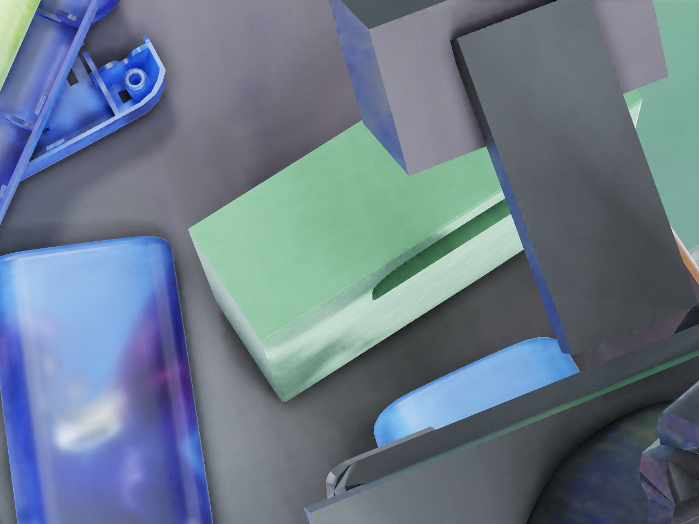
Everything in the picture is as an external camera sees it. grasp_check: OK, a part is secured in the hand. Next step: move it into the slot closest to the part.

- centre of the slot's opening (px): [460, 236]
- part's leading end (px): [464, 381]
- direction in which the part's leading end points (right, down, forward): [-0.36, -0.67, 0.64]
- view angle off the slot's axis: 77.2°
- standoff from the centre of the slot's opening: 27.9 mm
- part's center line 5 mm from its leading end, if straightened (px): [478, 401]

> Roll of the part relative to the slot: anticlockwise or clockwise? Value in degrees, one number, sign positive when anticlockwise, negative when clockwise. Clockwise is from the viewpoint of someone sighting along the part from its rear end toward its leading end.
-2.4

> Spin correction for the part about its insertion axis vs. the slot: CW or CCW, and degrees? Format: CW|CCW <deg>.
CCW 2.4

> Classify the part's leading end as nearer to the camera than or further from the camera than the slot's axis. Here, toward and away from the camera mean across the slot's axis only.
nearer

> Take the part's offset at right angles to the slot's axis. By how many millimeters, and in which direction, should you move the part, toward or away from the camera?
11.8 mm away from the camera

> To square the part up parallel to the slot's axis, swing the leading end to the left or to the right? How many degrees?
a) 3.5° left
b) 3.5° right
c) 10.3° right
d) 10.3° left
a

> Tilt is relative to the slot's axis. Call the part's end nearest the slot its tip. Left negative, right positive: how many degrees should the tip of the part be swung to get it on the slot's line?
-3.5°

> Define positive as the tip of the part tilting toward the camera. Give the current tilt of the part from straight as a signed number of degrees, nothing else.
-26.3

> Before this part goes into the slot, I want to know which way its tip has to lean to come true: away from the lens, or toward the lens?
Toward the lens
